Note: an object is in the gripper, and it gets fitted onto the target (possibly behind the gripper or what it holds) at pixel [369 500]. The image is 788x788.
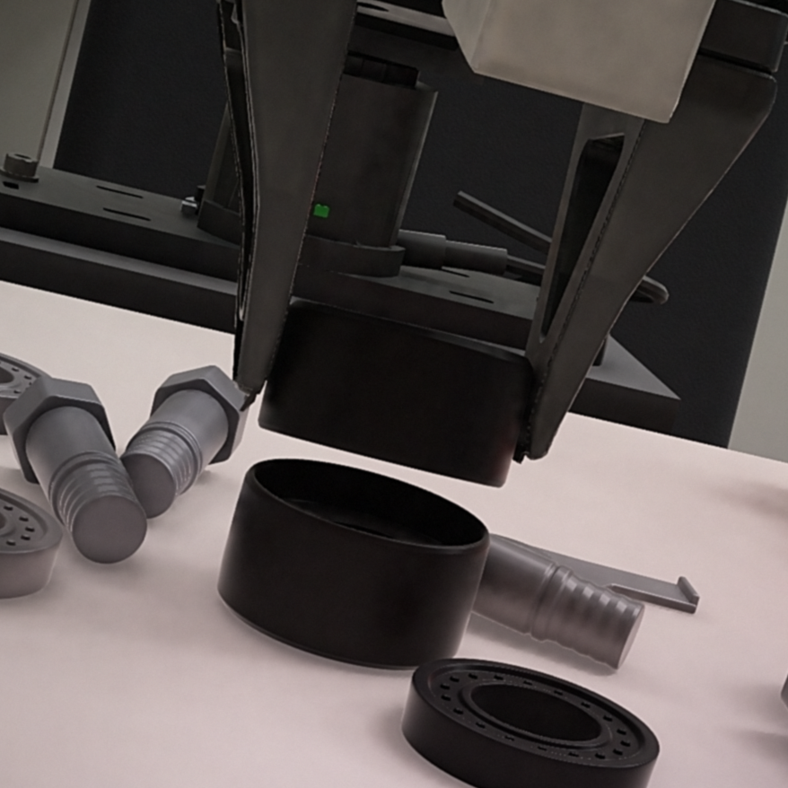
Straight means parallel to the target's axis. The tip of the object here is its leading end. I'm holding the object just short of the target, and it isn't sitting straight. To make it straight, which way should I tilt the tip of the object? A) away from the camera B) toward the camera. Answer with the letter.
A
